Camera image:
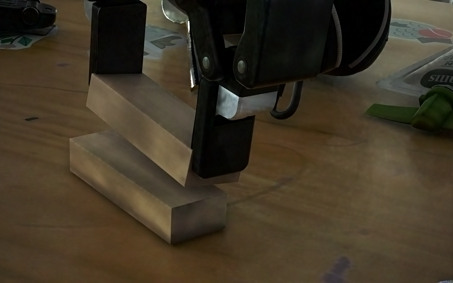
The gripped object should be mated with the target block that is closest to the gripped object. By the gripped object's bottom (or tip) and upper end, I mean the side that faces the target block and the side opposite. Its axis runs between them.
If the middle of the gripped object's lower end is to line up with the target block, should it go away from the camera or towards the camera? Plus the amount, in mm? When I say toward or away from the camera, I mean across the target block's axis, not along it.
Towards, 6.8 mm
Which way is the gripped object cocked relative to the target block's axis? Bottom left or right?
Left
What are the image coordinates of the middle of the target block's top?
(144, 164)
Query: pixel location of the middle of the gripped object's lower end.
(158, 142)
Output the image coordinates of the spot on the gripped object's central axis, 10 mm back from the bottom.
(163, 118)
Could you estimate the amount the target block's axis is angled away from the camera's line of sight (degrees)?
66.2°
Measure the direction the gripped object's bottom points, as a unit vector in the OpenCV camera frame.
[-0.21, 0.91, 0.36]
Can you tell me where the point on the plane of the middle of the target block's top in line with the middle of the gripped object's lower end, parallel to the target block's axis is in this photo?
(157, 157)
